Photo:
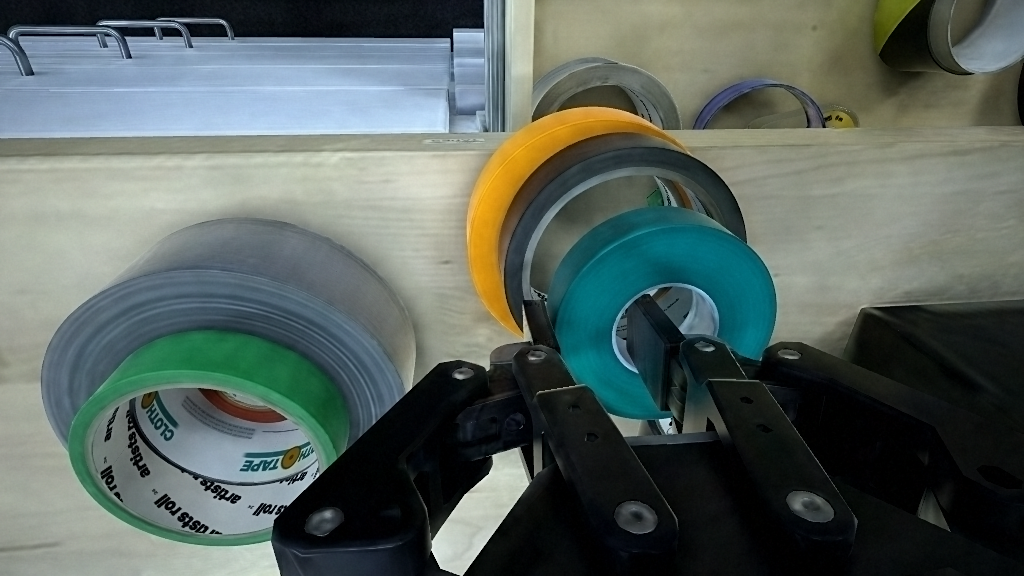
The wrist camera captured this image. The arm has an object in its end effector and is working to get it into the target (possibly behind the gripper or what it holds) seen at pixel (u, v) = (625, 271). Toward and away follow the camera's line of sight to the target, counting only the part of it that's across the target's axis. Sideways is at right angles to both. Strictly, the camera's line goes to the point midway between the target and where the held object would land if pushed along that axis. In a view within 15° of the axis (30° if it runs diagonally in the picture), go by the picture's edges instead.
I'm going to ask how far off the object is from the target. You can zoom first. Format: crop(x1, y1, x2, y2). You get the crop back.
crop(480, 100, 810, 430)
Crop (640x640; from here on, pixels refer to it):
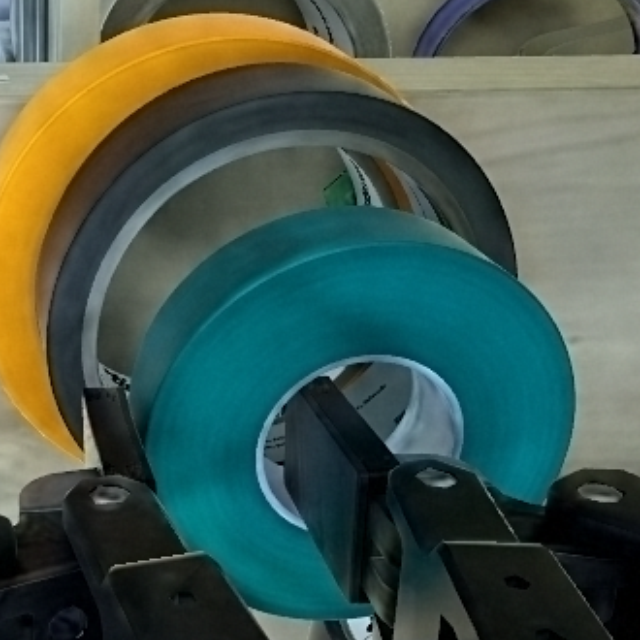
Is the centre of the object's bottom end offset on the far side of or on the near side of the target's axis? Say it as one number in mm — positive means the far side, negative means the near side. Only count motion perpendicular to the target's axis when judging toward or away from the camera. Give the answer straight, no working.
5
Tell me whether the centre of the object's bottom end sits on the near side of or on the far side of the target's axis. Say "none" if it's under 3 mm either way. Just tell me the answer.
far side
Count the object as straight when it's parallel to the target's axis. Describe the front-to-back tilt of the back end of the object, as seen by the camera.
Leaning toward the camera
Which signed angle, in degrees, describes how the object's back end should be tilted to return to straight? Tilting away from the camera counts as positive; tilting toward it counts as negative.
+4°
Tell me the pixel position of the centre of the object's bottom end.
(324, 395)
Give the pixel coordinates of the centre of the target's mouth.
(282, 332)
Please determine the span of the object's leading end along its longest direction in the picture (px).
404
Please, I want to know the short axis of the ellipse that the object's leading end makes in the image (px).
336
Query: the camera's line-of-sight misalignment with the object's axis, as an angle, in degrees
33
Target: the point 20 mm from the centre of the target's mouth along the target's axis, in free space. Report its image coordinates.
(315, 383)
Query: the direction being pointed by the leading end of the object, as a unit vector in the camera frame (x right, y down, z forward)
[-0.06, -0.43, 0.90]
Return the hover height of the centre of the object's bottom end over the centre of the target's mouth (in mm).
17
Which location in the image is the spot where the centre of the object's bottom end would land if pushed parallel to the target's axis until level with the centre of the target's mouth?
(295, 350)
